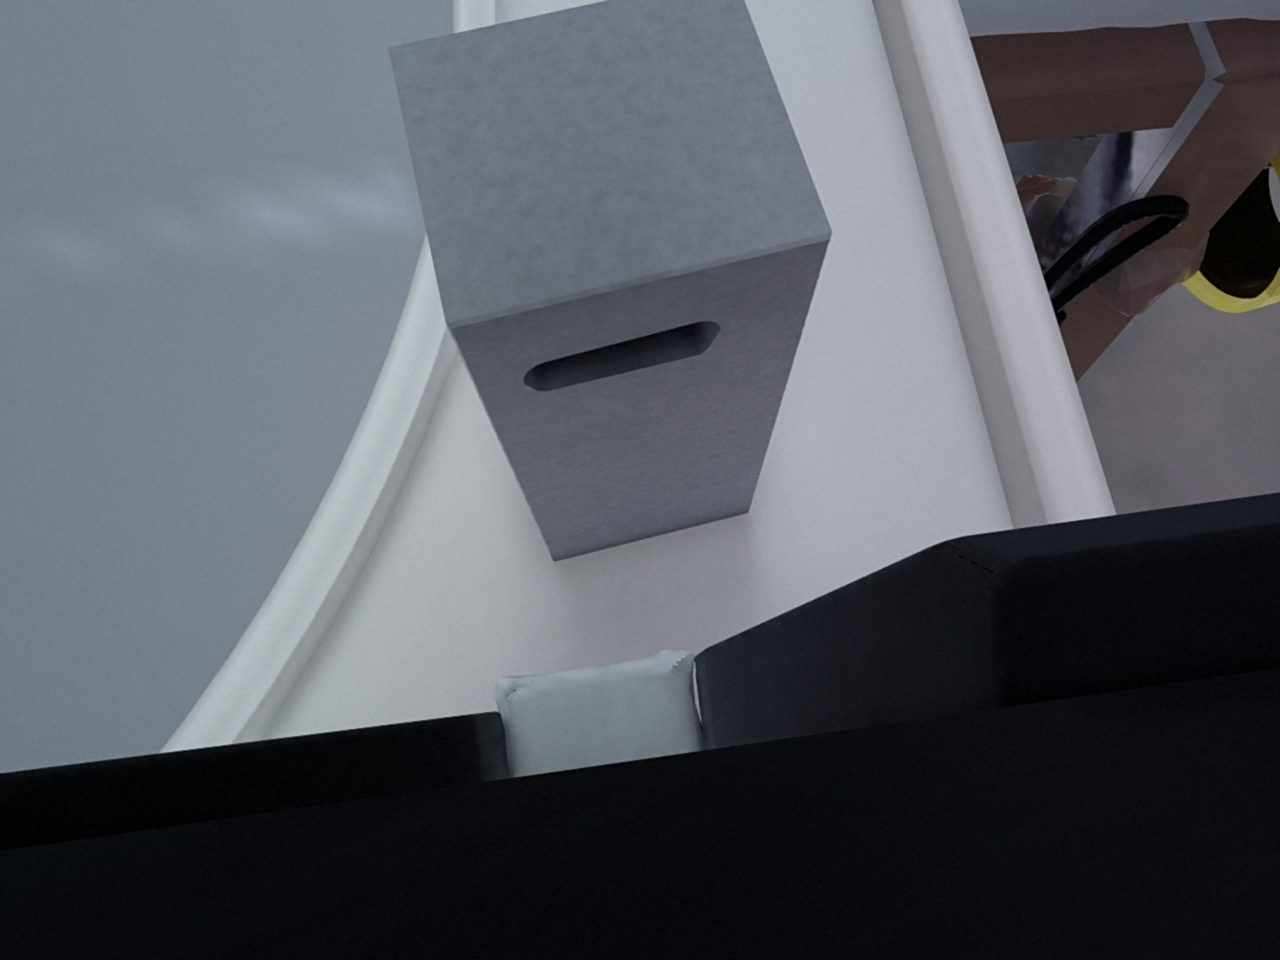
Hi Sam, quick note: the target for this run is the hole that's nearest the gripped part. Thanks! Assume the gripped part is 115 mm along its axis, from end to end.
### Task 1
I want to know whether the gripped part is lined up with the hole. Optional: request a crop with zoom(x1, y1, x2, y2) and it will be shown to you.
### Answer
zoom(190, 250, 760, 820)
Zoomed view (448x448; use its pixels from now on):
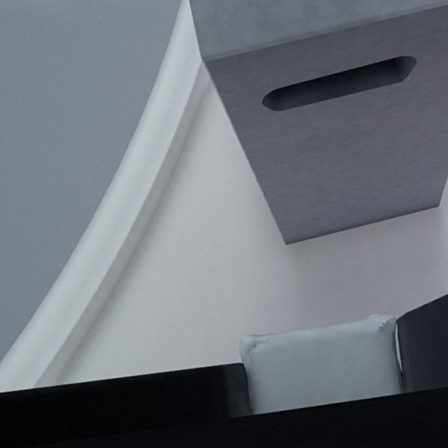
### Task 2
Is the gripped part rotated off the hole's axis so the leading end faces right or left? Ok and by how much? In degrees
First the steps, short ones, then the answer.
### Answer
Leading end at (316,322)
10 mm back along its center line: (325,395)
If it were straight, that would be at (333,394)
The difference has a component of 8.4 px left
At about 7.36 px/mm, that's 8.4 / 7.36 = 1.1 mm
Its back end leans asin(1.1 / 10) = 6° that way, so its leading end points right
So: Right, 6°
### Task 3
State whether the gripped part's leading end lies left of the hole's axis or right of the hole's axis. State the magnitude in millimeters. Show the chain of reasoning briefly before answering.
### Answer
Leading end at (316,322), hole at (339,84)
Gap along the axis ≈ 33.7 mm
Pushed straight in, it lands at (266,110)
Its miss has a component of 77.7 px left
Scale that way ≈ 6.51 px/mm
Offset = 77.7 / 6.51 = 11.9 mm
So: Left, 11.9 mm
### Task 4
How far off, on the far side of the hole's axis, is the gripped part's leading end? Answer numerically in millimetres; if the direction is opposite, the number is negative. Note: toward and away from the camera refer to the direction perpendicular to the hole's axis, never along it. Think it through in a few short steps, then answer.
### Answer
Leading end at (316,322), hole at (339,84)
Gap along the axis ≈ 33.7 mm
Pushed straight in, it lands at (266,110)
Its miss has a component of 7.0 px away from the camera
Scale that way ≈ 2.89 px/mm
Offset = 7.0 / 2.89 = 2.4 mm
So: 2.4
